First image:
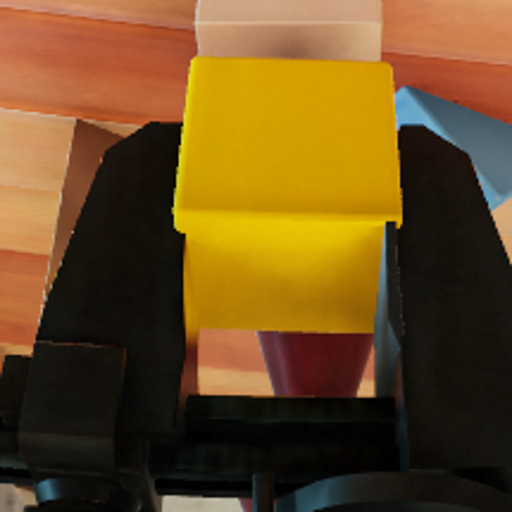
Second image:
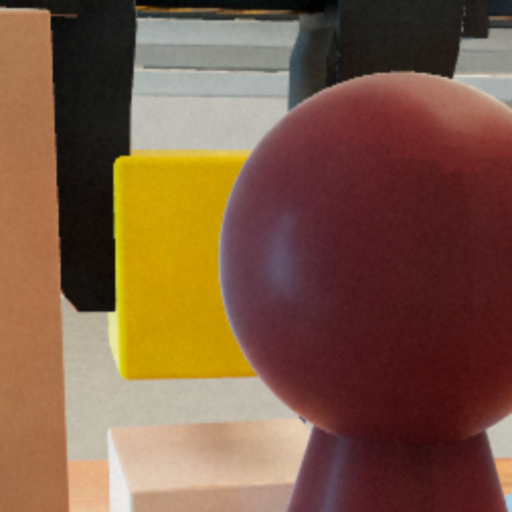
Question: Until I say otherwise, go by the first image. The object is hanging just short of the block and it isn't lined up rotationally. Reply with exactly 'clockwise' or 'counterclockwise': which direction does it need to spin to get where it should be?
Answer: counterclockwise
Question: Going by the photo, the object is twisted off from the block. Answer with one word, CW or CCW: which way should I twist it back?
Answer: CCW
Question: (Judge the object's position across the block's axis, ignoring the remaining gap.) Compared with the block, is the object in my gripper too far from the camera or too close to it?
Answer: It's too close to the camera.
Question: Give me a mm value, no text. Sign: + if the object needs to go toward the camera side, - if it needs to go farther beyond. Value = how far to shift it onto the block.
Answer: -4.9
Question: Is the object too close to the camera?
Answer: Yes.
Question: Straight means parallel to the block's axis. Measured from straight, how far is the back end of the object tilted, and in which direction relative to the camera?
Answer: 6°, toward the camera
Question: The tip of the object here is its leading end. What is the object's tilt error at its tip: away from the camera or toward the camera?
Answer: The tip is off by 6° away from the camera.
